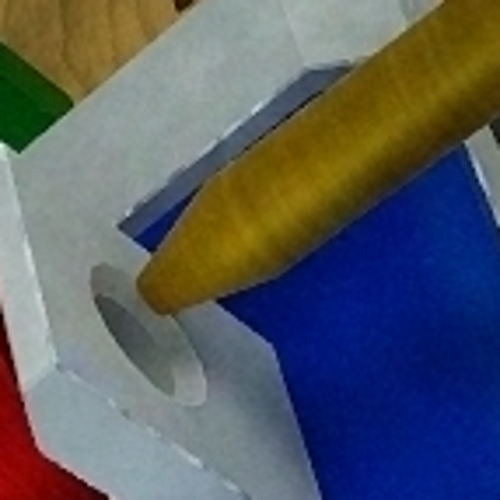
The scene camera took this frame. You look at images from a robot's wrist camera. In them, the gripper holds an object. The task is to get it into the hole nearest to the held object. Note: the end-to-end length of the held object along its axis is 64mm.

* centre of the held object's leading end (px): (150, 296)
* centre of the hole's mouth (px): (146, 335)
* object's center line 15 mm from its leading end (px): (324, 168)
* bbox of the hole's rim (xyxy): [95, 272, 195, 398]
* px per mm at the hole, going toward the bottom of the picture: 15.1
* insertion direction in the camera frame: [-0.76, 0.54, 0.37]
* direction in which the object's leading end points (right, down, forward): [-0.76, 0.53, 0.37]
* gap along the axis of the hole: 0.4 mm
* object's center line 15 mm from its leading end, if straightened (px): (322, 165)
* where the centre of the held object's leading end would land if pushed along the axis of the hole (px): (146, 300)
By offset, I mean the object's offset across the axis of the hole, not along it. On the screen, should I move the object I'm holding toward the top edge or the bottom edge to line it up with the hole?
bottom
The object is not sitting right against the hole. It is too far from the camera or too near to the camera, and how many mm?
Too far from the camera, by 4.3 mm.
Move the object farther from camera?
No
